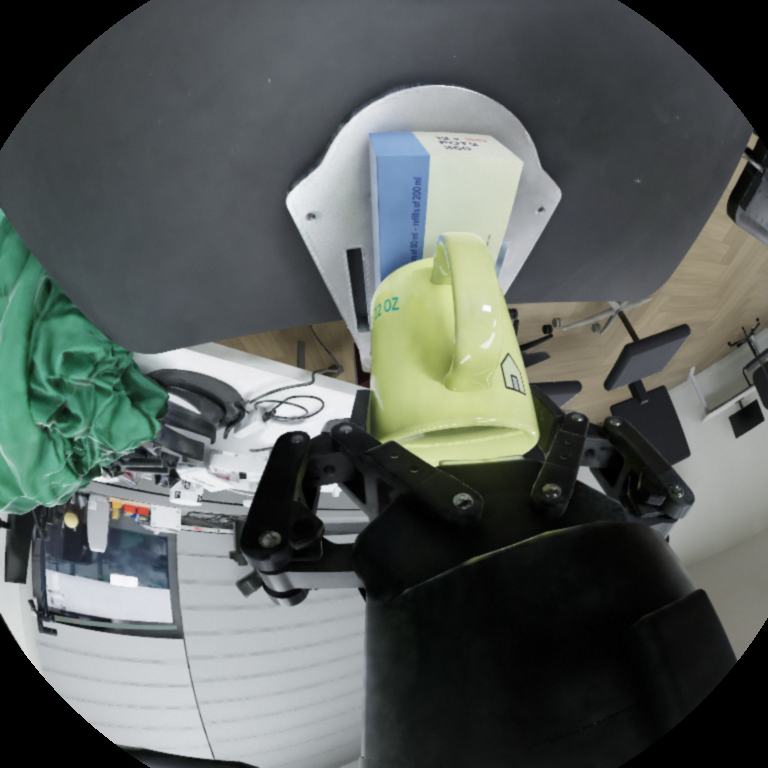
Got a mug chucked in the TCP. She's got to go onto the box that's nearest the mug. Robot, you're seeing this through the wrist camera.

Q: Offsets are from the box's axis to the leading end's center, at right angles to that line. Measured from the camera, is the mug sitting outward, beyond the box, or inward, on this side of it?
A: Inward
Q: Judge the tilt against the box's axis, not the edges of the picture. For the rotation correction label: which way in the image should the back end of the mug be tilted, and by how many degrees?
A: Right, 6°
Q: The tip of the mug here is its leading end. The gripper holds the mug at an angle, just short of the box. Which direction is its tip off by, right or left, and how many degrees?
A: Right, 6 degrees
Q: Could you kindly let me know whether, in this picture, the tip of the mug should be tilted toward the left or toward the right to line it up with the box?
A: The tip should be tilted toward the left.
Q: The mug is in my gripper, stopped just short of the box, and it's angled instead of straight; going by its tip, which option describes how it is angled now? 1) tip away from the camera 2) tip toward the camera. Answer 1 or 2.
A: 1
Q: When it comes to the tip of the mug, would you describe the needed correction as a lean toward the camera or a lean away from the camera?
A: Toward
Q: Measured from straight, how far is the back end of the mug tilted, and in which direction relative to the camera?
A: 3°, toward the camera
